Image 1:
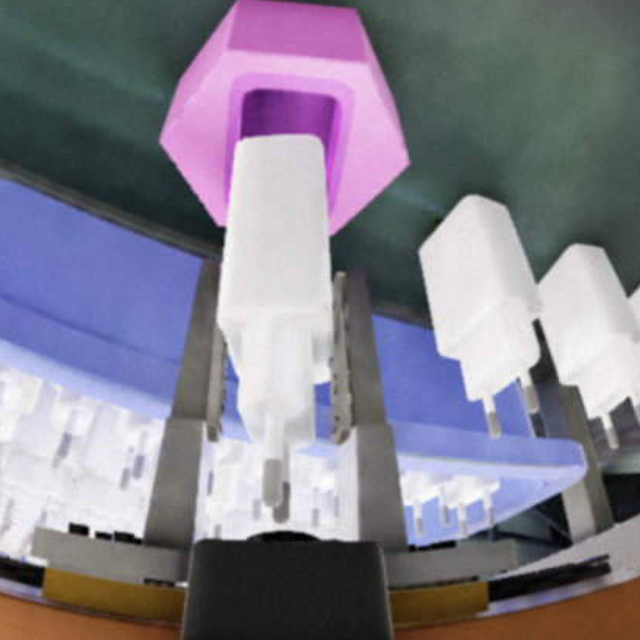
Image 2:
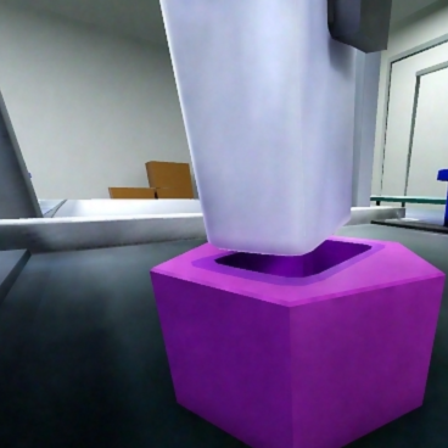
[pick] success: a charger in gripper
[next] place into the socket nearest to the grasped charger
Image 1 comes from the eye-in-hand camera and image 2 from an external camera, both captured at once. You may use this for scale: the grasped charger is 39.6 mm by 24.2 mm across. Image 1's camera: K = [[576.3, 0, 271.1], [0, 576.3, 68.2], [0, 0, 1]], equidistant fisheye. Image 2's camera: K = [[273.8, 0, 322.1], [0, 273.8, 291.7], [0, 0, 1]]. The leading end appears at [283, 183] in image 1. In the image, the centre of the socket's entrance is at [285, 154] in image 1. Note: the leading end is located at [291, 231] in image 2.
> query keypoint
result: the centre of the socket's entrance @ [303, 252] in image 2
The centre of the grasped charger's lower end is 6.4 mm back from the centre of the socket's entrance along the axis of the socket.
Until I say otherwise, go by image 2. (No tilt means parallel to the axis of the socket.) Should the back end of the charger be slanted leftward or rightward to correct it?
It should be slanted rightward.
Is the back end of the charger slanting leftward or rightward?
It slants leftward.
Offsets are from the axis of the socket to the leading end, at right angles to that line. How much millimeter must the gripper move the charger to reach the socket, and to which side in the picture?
3 mm to the right
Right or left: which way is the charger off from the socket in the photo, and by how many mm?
Left, 3 mm
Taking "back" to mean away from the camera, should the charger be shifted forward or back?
back
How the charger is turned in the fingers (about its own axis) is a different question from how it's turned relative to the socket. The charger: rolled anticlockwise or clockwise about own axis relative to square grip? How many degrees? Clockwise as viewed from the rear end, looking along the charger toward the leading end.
anticlockwise, 8 degrees
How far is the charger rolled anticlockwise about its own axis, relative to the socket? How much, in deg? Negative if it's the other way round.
11
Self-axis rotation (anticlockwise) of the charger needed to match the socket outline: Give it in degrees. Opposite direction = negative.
-11
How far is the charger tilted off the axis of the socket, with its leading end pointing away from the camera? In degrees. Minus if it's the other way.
5
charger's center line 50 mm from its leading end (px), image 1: [280, 336]
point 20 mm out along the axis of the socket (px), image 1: [283, 200]
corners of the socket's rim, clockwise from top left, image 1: [240, 85], [345, 95], [323, 213], [233, 205]
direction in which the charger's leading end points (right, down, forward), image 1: [0.03, -0.57, 0.82]
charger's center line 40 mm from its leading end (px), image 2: [278, 26]
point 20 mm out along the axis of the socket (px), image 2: [303, 175]
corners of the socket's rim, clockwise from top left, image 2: [203, 261], [303, 237], [377, 245], [302, 281]
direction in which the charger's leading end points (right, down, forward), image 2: [0.01, 0.90, 0.44]
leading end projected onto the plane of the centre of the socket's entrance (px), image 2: [292, 256]
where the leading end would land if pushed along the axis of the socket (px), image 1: [284, 169]
